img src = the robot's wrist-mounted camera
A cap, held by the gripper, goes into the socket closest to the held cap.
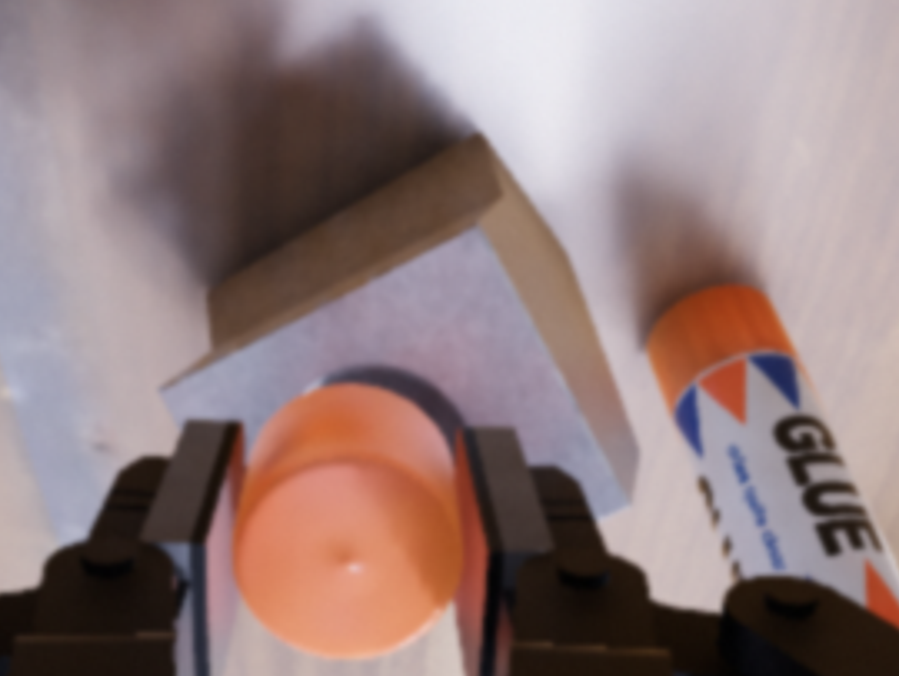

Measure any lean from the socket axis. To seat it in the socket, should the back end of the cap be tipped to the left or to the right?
left
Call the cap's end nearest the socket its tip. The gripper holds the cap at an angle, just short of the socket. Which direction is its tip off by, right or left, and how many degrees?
Left, 15 degrees
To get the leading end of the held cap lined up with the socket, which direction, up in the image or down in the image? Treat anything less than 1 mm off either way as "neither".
down
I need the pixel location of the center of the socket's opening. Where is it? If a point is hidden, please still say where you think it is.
(378, 459)
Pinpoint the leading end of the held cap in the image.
(350, 482)
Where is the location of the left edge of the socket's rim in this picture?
(283, 450)
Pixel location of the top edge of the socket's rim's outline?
(378, 364)
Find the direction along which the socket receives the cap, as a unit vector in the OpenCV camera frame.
[0.25, -0.20, 0.95]
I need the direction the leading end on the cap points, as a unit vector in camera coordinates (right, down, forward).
[0.00, -0.20, 0.98]
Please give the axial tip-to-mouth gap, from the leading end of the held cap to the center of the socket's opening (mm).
14.5 mm
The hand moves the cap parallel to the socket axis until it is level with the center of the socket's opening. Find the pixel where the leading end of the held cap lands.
(378, 446)
